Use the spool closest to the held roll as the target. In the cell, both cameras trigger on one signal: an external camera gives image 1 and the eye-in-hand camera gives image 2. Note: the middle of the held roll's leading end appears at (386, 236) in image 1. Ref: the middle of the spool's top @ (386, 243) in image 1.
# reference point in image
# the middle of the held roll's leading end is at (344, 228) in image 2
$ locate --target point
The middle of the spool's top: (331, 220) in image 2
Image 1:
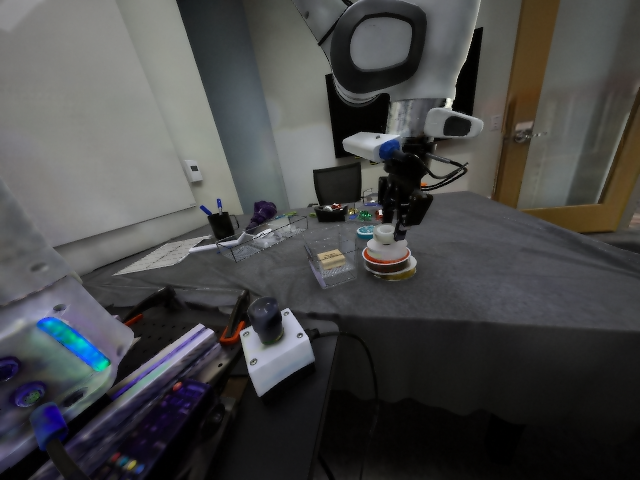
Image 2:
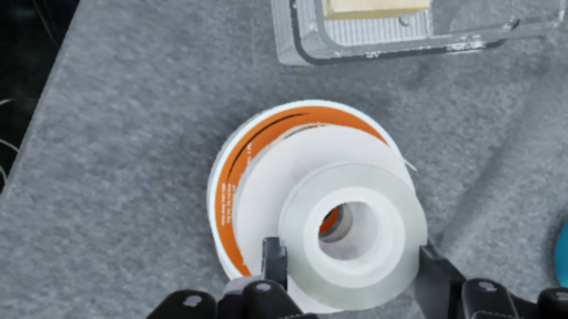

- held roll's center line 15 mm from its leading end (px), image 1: (386, 230)
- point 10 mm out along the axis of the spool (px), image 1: (386, 238)
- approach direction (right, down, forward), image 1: [0.16, 0.92, 0.36]
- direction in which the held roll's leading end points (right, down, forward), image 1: [0.18, 0.82, 0.54]
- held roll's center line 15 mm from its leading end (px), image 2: (351, 235)
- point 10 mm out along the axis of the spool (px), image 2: (340, 225)
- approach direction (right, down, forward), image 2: [-0.23, -0.08, 0.97]
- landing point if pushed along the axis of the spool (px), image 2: (332, 221)
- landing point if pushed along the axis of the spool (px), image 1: (386, 242)
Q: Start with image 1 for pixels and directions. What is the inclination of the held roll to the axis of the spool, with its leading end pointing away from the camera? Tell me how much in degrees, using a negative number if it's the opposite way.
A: 12
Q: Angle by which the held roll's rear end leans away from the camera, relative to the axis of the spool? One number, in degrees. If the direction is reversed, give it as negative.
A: -12
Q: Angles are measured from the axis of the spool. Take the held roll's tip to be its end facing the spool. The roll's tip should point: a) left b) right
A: b
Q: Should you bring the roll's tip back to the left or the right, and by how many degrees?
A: The right, 2°
